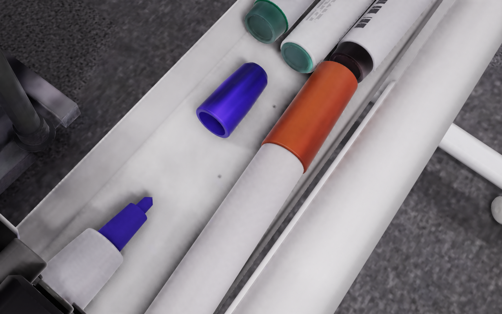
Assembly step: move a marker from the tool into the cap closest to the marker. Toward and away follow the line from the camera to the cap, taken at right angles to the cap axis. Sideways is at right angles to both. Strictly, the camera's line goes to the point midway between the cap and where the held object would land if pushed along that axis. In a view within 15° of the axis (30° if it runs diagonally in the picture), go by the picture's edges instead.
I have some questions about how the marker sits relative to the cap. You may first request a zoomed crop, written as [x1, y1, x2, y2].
[30, 40, 270, 280]
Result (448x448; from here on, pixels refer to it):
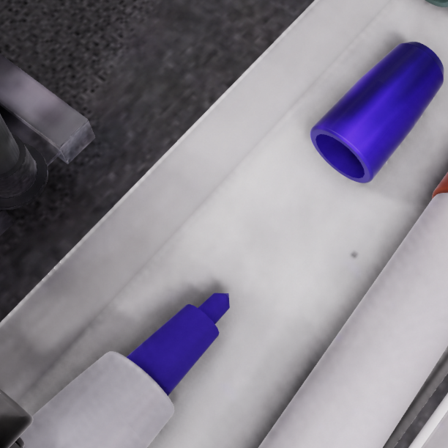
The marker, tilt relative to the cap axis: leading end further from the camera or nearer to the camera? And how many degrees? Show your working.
If it were straight, the marker would be seen about 79° from end-on
It's seen about 71° from end-on
Its rear end leans 79 - 71 = 8° nearer to the camera, so its leading end points further from the camera
=> Further, 8 deg
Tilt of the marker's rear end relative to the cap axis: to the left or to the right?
Left
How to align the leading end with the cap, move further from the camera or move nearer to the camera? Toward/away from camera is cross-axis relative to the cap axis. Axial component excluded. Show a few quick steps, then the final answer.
Leading end at (228, 293), cap at (339, 156)
Gap along the axis ≈ 33.2 mm
Pushed straight in, it lands at (339, 166)
Its miss has a component of 7.9 px further from the camera
Scale that way ≈ 1.86 px/mm
Offset = 7.9 / 1.86 = 4.2 mm
=> Nearer
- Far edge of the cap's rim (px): (332, 164)
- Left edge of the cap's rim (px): (316, 136)
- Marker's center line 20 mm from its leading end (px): (150, 372)
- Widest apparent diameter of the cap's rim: 61 px
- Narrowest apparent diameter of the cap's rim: 22 px
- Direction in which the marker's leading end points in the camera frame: [0.58, -0.65, 0.50]
